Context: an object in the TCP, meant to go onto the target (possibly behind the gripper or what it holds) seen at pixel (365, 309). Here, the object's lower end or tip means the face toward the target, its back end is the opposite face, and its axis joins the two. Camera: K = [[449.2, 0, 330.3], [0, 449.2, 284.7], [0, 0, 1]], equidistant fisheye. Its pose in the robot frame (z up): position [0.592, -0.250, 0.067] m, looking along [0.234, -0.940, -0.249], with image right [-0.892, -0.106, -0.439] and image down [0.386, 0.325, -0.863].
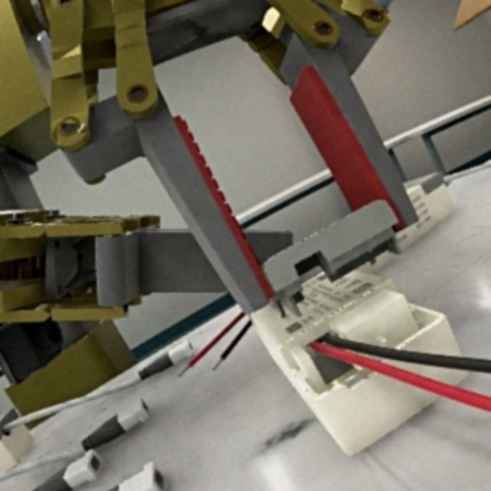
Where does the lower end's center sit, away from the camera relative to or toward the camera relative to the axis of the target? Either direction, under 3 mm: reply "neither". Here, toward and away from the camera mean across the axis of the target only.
away

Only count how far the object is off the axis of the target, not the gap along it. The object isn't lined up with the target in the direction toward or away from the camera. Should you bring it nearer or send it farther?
Nearer

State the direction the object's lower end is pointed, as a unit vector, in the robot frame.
[-0.08, 0.16, -0.98]

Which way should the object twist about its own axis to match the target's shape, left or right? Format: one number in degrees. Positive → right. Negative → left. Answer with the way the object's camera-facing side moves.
-4

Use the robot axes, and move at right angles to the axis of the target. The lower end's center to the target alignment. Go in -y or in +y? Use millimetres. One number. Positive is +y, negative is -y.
7

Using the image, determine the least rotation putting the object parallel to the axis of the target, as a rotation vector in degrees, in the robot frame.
[-9, -5, 0]

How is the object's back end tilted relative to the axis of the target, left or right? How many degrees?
left, 3°

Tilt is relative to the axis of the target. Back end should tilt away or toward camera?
toward

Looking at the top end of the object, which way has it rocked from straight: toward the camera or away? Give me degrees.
Away from the camera, 10°

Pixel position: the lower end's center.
x=341, y=288

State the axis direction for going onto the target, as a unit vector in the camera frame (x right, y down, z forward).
[0.44, 0.86, 0.25]

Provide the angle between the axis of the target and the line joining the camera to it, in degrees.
71°

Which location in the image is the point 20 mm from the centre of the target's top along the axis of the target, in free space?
x=334, y=245

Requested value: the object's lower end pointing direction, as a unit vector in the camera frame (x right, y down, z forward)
[0.49, 0.87, 0.07]

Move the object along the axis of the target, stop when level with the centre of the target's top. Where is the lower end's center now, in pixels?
x=350, y=306

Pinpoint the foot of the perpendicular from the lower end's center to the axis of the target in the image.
x=356, y=289
